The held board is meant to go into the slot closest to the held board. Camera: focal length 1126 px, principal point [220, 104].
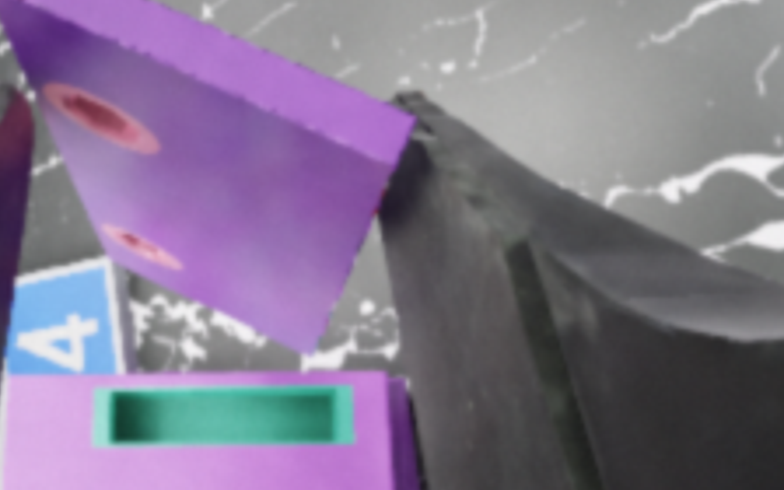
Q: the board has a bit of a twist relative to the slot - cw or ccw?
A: cw

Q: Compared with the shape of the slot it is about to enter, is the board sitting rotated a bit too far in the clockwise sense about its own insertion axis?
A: Yes

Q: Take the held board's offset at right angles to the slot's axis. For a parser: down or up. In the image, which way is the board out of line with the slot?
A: up

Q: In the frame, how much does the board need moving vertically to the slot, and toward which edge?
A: 21.1 mm, toward the bottom edge

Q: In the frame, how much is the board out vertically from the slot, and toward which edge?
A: 21.1 mm, toward the top edge

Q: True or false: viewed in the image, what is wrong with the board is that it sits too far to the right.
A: False
